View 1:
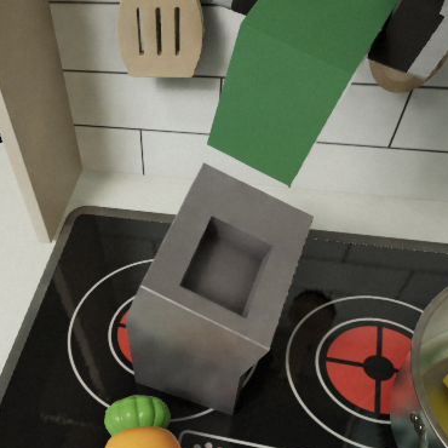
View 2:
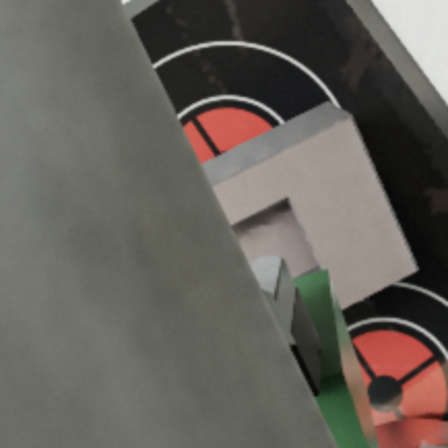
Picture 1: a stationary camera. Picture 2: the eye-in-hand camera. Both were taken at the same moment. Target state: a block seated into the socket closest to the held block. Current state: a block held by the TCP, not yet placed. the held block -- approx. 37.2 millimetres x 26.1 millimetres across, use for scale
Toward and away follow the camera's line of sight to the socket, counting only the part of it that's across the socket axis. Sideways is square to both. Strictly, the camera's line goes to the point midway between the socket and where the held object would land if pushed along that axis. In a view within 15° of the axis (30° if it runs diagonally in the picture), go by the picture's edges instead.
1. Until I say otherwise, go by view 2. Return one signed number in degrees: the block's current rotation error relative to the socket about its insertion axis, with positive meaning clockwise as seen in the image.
7
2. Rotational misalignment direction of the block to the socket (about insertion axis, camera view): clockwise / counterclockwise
clockwise
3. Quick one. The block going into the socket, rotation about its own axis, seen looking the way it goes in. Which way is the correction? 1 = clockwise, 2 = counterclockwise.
2
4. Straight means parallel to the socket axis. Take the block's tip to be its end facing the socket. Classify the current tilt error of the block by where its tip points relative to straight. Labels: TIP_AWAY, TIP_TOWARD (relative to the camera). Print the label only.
TIP_AWAY
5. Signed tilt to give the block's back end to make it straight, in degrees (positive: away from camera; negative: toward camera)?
+5°
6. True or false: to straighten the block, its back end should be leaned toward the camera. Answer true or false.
false
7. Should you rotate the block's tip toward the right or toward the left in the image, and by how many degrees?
Toward the left, 11°
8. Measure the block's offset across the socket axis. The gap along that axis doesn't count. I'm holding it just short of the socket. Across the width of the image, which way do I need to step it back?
To the right.
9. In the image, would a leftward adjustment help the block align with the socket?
No
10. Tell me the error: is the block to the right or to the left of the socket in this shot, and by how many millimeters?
To the left, 4.6 millimeters
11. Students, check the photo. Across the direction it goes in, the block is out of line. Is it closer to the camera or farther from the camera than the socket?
Closer
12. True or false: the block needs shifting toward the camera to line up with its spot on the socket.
False
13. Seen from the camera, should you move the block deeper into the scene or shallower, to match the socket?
Deeper
